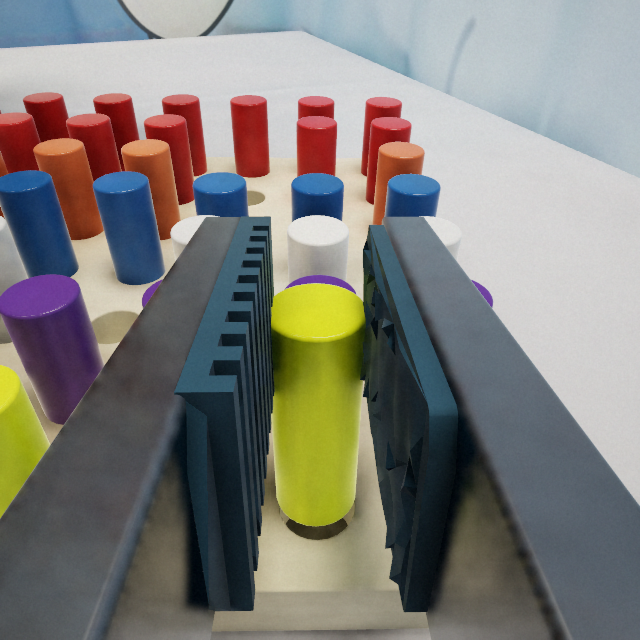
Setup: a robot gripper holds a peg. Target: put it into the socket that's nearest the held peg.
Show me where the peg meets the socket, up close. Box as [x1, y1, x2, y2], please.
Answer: [100, 230, 490, 620]
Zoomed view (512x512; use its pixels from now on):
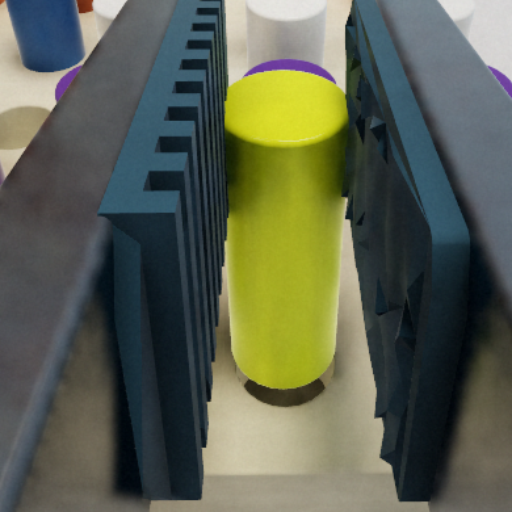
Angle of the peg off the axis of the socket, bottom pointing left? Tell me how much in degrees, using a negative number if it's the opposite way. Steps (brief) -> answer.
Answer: Bottom at (283, 345)
30 mm back along its center line: (283, 177)
If it were straight, that would be at (287, 187)
The difference has a component of 3.6 px left
At about 8.84 px/mm, that's 3.6 / 8.84 = 0.4 mm
Its upper end leans asin(0.4 / 30) = 1° that way, so its bottom points right
Answer: -1
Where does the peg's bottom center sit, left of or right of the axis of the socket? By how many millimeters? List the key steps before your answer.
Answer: Bottom at (283, 345), socket at (285, 358)
Gap along the axis ≈ 2.7 mm
Pushed straight in, it lands at (283, 356)
Its miss has a component of 2.0 px left
Scale that way ≈ 7.09 px/mm
Offset = 2.0 / 7.09 = 0.3 mm
Answer: 0.3 mm left
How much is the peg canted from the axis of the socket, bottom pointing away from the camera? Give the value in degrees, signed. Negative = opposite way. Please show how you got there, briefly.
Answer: If it were straight, the peg would be seen about 34° from end-on
It's seen about 37° from end-on
Its upper end leans 37 - 34 = 3° farther from the camera, so its bottom points closer to the camera
Answer: -3
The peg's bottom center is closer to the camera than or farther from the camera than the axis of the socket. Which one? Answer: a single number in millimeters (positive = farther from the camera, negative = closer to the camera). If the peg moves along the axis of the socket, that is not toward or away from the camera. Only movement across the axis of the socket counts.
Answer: 0.4
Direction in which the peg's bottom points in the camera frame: [-0.01, 0.82, 0.57]
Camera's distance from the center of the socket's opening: 10.3 cm
